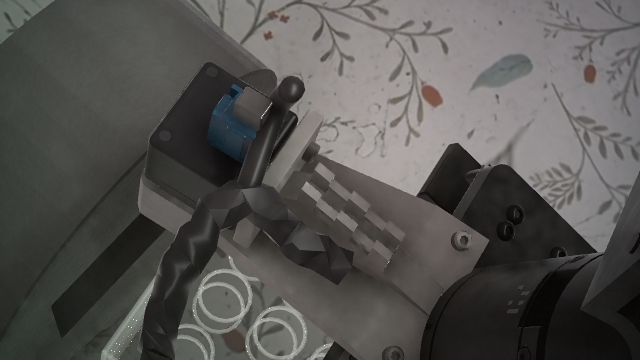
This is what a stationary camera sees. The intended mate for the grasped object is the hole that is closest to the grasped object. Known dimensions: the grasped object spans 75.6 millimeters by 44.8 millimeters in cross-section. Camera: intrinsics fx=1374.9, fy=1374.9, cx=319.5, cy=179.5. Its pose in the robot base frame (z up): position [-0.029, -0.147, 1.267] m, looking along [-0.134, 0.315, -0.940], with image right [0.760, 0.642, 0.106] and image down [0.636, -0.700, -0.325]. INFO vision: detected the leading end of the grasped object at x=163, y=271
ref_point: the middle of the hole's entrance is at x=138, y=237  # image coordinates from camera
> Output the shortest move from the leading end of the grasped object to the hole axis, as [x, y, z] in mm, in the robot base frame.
[0.0, 0.3, 13.8]
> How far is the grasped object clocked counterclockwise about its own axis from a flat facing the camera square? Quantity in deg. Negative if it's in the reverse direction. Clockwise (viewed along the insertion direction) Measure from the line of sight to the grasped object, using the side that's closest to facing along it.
-12.7
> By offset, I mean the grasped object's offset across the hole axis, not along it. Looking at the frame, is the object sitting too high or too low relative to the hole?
Too low
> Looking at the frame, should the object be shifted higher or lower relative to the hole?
Higher
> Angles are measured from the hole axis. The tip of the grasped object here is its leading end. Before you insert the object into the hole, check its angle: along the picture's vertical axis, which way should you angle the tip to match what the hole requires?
Up
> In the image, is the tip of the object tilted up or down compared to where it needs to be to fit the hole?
down
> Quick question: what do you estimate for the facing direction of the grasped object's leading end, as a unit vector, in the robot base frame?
[-0.99, -0.14, 0.08]
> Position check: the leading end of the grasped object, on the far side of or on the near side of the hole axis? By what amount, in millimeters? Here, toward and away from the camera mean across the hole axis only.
13 mm to the far side
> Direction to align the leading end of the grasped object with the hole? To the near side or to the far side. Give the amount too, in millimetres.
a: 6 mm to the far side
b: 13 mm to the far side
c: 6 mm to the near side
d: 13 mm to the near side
d
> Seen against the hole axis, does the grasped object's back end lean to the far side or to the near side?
Far side
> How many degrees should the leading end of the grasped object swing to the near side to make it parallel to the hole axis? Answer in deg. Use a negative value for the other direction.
-6.2
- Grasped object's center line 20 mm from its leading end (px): x=212, y=304
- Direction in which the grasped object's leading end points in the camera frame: [-0.83, -0.56, 0.01]
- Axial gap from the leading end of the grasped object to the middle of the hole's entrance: 12 mm
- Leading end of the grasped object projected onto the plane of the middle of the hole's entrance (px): x=138, y=249
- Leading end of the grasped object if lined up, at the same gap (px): x=164, y=260
